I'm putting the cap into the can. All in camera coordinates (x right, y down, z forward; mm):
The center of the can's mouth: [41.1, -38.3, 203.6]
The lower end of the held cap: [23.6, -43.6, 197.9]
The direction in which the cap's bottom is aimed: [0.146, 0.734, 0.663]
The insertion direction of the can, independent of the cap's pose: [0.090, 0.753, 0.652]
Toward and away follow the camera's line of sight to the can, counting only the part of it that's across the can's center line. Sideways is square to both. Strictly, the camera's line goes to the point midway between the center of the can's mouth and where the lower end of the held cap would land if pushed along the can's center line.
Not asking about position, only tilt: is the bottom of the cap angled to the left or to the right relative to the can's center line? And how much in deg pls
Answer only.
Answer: right, 3 degrees
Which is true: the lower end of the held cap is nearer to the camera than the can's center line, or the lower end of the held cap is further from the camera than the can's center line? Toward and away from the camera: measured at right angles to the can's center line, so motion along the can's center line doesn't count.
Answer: nearer
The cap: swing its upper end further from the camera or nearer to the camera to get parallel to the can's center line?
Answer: further
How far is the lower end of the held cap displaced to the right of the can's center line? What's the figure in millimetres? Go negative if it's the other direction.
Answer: -17
